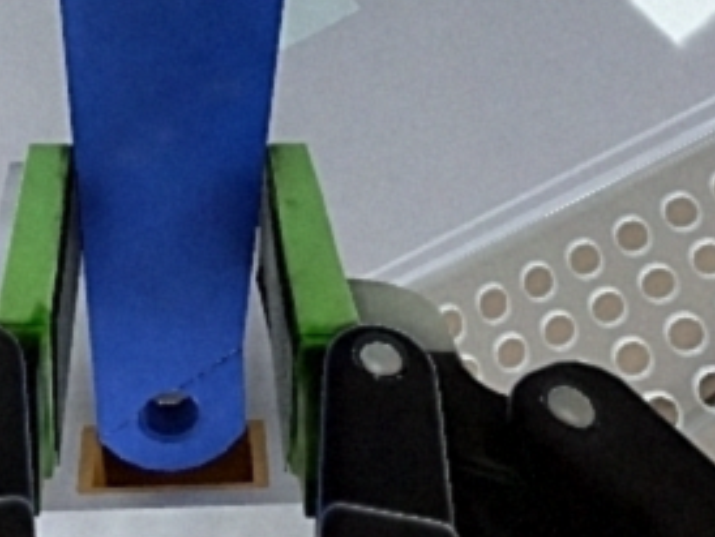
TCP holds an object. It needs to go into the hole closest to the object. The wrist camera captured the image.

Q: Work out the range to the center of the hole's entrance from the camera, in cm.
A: 20.2 cm
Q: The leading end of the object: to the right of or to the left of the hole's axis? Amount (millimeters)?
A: 0 mm
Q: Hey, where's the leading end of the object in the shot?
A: [170, 451]
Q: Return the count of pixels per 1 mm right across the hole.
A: 5.9
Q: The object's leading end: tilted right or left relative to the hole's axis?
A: Left
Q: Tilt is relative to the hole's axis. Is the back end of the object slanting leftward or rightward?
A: It slants rightward.
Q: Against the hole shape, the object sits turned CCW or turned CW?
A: CCW
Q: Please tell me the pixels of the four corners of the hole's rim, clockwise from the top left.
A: [96, 430], [250, 425], [254, 482], [92, 488]
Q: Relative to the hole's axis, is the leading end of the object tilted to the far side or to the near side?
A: Near side
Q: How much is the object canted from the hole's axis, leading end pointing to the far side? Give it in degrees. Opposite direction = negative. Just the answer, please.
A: -3
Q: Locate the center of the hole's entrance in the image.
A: [172, 455]
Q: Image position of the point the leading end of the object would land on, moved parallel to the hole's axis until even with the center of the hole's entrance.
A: [171, 457]
